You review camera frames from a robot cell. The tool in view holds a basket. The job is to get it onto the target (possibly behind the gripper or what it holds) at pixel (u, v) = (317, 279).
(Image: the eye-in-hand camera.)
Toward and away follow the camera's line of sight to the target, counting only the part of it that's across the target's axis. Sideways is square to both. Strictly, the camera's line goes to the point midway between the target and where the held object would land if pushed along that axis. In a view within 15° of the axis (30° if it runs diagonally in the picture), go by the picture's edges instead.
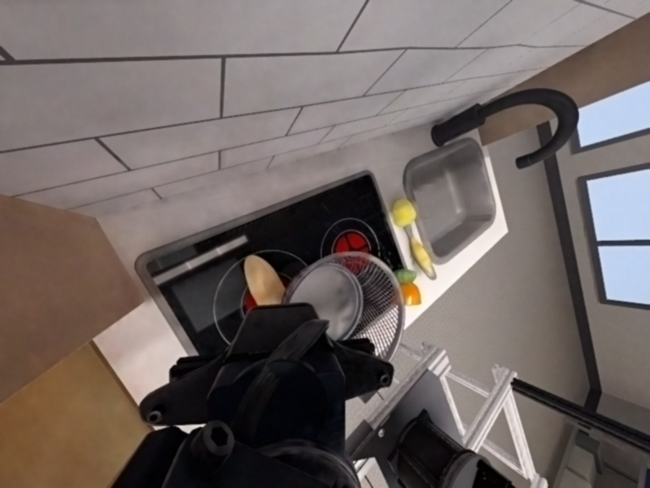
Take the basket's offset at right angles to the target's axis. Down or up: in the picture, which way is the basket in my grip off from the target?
down

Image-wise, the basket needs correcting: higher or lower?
Higher

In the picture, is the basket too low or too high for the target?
It's too low in the picture.

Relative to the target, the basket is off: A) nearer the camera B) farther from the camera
A

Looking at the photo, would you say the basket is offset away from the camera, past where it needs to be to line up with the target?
No

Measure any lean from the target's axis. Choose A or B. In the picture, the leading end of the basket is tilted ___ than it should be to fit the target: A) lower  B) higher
B
